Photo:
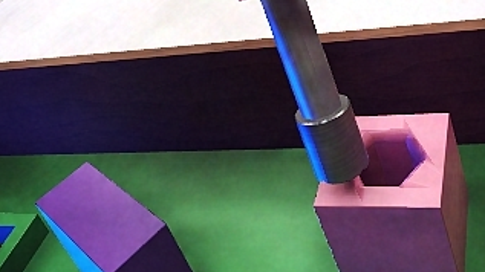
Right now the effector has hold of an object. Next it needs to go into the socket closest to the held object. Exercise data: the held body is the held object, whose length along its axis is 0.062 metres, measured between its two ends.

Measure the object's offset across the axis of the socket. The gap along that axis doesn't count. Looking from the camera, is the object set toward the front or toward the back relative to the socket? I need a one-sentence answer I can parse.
It is set toward the front.
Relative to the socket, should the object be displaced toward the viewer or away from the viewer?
Away from the viewer
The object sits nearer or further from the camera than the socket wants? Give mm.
Nearer, 4 mm.
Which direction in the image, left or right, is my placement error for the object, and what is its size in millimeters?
Left, 9 mm
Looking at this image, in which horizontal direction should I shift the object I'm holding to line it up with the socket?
To the right.
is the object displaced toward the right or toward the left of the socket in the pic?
toward the left
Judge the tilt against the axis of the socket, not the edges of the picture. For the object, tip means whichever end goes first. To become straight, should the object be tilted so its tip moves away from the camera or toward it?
It should be tilted so its tip moves away from the camera.
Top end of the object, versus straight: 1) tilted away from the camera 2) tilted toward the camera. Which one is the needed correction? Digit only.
2
